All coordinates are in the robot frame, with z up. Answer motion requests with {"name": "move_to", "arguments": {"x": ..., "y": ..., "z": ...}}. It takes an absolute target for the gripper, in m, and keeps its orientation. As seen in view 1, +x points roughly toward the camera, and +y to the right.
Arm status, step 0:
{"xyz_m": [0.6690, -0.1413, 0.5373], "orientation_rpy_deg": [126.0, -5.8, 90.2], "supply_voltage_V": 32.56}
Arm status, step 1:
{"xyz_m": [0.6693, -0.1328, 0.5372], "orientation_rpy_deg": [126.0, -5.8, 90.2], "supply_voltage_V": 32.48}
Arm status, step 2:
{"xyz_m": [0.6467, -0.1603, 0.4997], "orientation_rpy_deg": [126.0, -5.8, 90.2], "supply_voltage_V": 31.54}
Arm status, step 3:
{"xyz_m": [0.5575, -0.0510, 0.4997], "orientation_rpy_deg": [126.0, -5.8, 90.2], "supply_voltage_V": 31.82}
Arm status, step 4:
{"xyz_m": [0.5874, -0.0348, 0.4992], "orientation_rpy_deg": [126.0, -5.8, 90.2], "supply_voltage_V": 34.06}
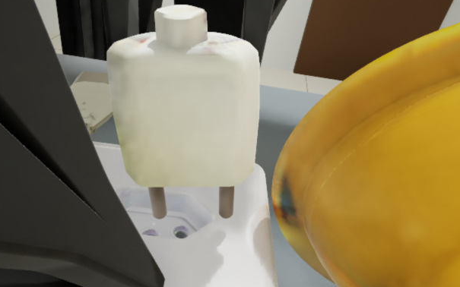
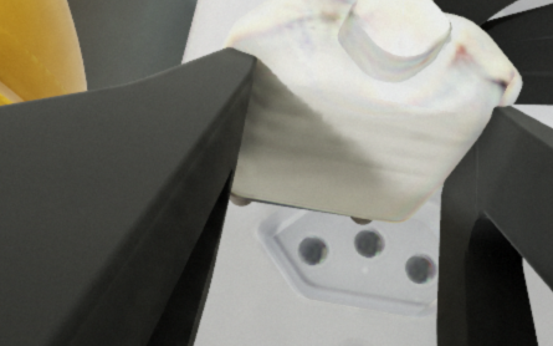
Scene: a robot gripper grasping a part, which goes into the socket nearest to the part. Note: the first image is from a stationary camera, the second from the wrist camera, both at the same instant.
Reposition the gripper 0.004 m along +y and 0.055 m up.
{"name": "move_to", "arguments": {"x": 0.5874, "y": -0.0308, "z": 0.5542}}
